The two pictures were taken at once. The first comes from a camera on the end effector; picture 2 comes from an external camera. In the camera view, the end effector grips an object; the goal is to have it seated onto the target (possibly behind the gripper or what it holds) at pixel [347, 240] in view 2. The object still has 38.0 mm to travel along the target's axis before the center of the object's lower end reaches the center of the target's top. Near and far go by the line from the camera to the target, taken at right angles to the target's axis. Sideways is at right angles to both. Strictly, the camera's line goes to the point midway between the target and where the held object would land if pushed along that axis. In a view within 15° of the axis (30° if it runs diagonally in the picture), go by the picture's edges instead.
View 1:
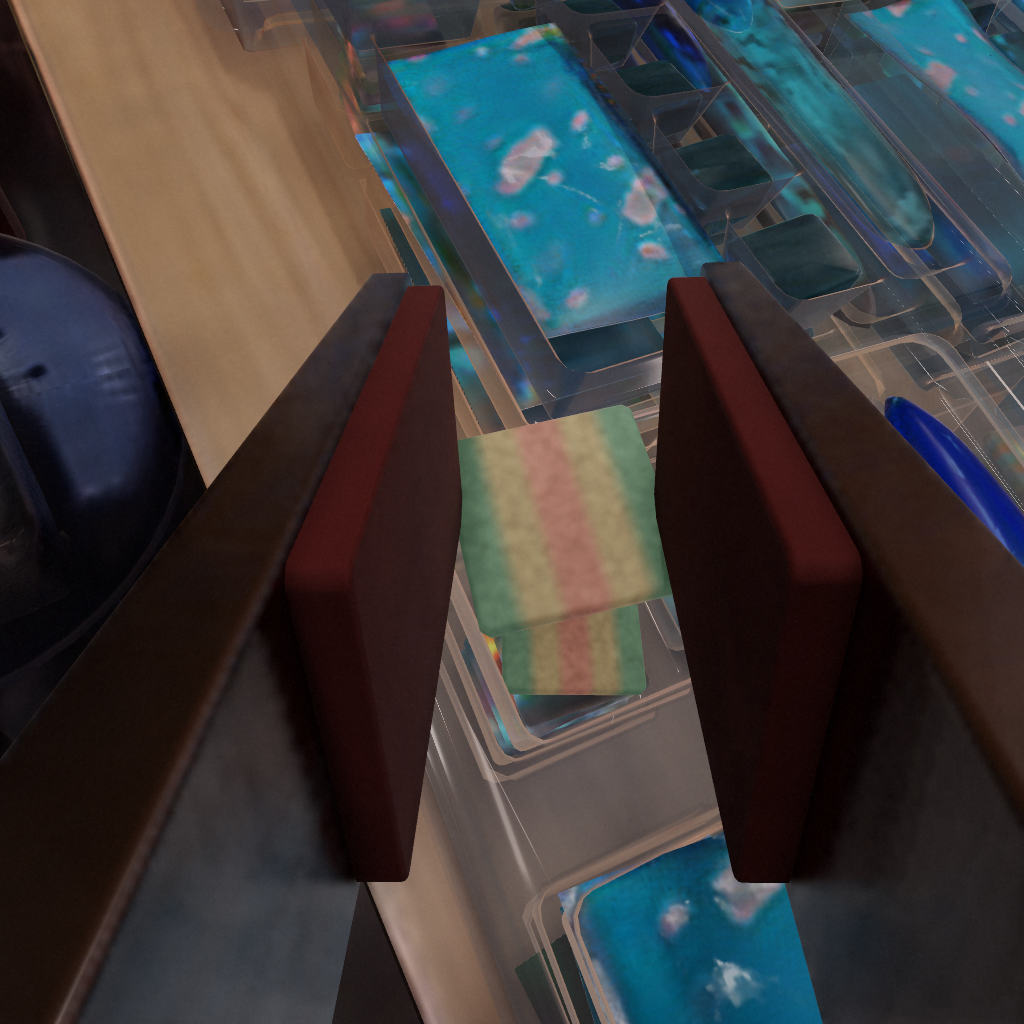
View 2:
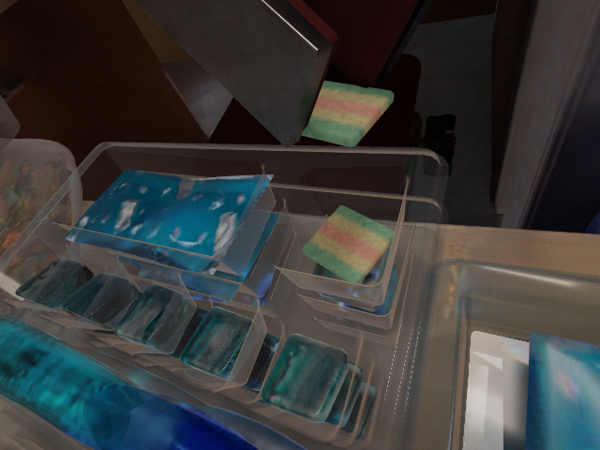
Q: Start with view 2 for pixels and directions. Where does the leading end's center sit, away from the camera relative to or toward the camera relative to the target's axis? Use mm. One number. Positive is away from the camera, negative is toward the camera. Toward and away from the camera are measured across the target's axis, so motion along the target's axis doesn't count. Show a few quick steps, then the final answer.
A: View 2: leading end at [332, 115], target at [347, 240]
View 1: leading end at [560, 521], target at [572, 618]
Let g be the gap along the axis, d the offset away from view 2's camera, and s the offset to the right in view 2
s ≈ 5.9 mm
In view 2 it looks 28.5 mm out along the axis: 0.55 g + 0.83 d - 0.04 s = 28.5
In view 1 it looks 7.4 mm out along the axis: 0.41 g - 0.91 d + 0.06 s = 7.4
Solving: g = 38.1 mm, d = 9.4 mm
Answer: 9.4

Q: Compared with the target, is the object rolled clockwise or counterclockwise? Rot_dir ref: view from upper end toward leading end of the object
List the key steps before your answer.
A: Across its leading end, its midline runs from [294, 108] to [375, 124]
Matched to the target, that would run from [300, 104] to [371, 128]
So it's rolled about 11° counterclockwise
Answer: counterclockwise

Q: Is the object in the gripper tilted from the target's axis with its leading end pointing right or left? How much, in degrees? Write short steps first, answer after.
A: Leading end at [332, 115]
10 mm back along its center line: [329, 72]
If it were straight, that would be at [322, 77]
The difference has a component of 8.5 px right
At about 4.84 px/mm, that's 8.5 / 4.84 = 1.8 mm
Its upper end leans asin(1.8 / 10) = 10° that way, so its leading end points left
Answer: left, 10°

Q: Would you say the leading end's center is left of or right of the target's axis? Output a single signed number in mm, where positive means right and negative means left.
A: 5.9

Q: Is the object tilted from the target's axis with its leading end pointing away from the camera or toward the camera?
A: toward

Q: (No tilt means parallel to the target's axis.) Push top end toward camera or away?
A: toward

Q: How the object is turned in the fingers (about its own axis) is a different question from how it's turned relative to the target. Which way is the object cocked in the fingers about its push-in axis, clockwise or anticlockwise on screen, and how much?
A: anticlockwise, 13°

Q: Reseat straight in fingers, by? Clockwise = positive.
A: +13°
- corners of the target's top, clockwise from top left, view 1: [499, 548], [633, 553], [649, 692], [504, 691]
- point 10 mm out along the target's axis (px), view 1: [589, 593]
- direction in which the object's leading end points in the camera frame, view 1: [0.04, 0.48, 0.88]
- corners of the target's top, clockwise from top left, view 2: [340, 202], [397, 231], [355, 285], [299, 249]
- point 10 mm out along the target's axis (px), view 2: [340, 221]
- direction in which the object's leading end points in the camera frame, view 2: [0.13, 0.68, 0.72]
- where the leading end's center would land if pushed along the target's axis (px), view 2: [358, 212]
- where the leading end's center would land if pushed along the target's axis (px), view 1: [503, 639]

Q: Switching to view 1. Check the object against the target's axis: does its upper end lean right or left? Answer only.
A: left

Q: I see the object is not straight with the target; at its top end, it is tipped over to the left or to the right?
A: It is tipped to the left.
